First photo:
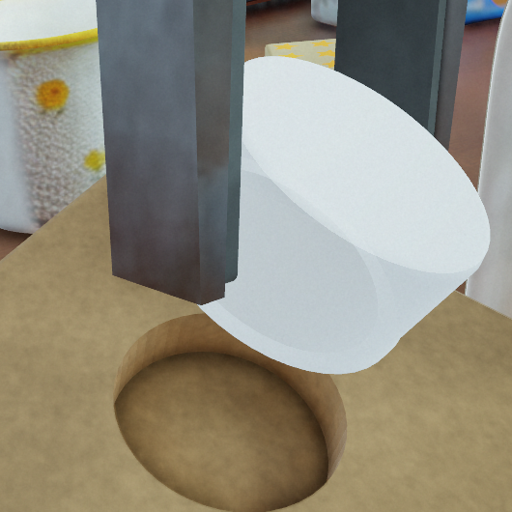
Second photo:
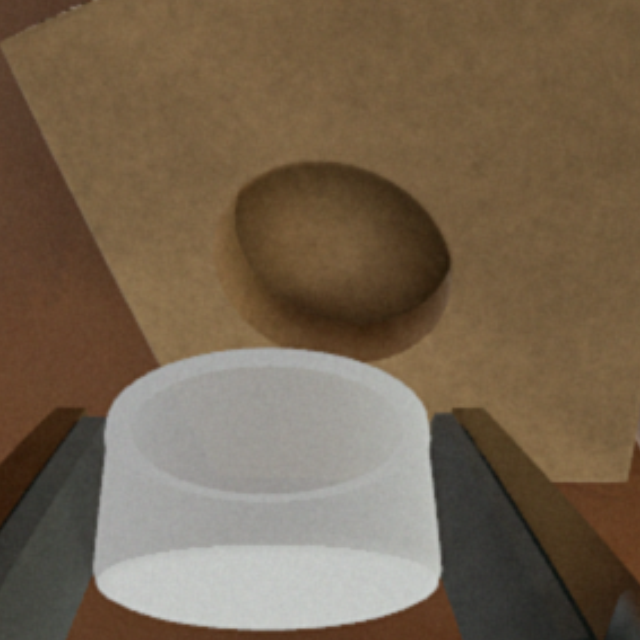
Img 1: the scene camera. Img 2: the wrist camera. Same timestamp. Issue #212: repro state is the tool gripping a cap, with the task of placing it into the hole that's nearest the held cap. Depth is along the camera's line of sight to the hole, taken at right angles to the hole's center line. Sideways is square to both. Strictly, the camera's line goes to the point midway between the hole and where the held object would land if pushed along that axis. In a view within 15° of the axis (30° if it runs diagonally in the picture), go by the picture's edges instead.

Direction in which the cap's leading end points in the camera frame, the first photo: [-0.38, 0.65, 0.66]
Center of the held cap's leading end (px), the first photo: (275, 252)
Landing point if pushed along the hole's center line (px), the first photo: (228, 403)
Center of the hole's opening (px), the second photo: (329, 272)
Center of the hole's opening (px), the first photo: (229, 402)
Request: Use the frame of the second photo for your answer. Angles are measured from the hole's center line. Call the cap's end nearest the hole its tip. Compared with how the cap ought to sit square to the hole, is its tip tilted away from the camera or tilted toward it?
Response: Toward it
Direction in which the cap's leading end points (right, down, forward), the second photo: [0.01, -0.86, 0.50]
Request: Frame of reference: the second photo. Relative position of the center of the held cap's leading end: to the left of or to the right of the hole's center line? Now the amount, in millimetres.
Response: Left, 0.1 mm
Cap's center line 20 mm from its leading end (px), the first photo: (361, 153)
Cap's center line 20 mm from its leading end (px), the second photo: (267, 598)
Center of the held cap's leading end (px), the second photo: (267, 442)
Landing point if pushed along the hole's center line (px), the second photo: (328, 272)
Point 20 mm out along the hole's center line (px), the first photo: (251, 331)
